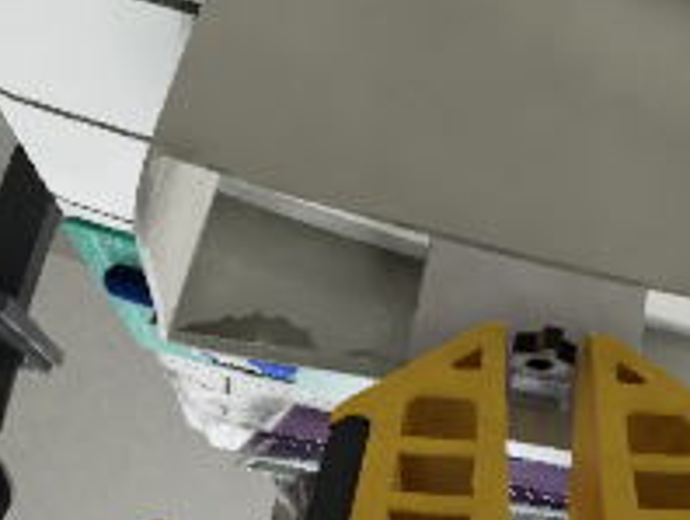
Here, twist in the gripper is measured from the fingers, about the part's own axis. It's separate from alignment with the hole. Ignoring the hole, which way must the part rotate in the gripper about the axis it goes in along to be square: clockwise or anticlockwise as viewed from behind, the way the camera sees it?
anticlockwise

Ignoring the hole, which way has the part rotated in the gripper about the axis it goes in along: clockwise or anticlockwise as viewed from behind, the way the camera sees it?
clockwise

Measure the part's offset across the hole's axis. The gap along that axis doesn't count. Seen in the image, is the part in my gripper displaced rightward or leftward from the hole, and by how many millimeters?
Leftward, 3.4 mm

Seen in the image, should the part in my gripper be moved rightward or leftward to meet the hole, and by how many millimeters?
Rightward, 3.4 mm

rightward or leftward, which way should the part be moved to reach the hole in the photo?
rightward

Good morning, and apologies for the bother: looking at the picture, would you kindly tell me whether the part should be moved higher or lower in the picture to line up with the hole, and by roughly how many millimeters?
Lower, by 3.2 mm

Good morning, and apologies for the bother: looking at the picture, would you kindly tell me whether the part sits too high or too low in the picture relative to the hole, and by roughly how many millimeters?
Too high, by 3.2 mm
